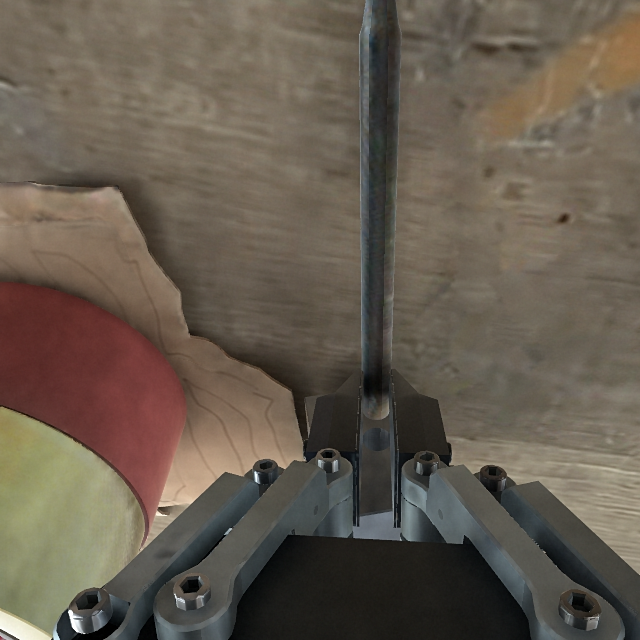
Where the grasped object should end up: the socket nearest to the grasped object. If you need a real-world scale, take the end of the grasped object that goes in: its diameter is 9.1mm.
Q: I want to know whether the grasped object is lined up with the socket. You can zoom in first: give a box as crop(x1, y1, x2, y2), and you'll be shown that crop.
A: crop(310, 340, 470, 500)
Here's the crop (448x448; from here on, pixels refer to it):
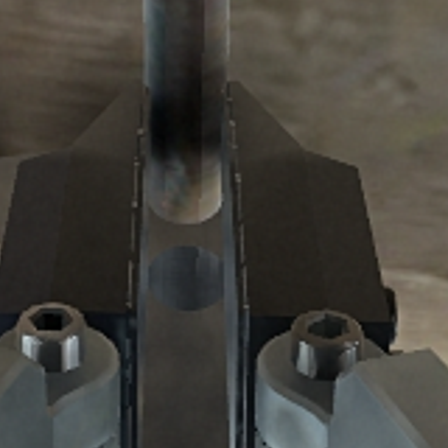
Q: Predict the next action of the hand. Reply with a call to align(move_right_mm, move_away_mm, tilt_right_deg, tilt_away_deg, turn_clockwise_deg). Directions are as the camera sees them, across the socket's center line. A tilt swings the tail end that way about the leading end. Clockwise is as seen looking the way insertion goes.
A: align(0.5, -3.6, 0, -5, 0)
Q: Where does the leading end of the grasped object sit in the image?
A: (184, 203)
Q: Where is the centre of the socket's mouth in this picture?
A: (187, 277)
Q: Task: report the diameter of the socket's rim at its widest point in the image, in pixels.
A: 82 px
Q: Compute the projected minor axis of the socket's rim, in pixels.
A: 65 px
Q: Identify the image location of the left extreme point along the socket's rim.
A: (146, 276)
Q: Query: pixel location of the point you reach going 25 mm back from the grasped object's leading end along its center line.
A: (187, 38)
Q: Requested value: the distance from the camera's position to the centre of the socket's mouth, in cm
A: 19.9 cm
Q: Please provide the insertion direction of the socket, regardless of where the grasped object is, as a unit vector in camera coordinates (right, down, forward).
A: [0.05, 0.77, 0.64]
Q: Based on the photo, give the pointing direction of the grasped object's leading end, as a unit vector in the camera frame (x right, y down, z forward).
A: [0.05, 0.82, 0.58]
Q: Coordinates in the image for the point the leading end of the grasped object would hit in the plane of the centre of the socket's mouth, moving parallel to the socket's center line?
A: (184, 254)
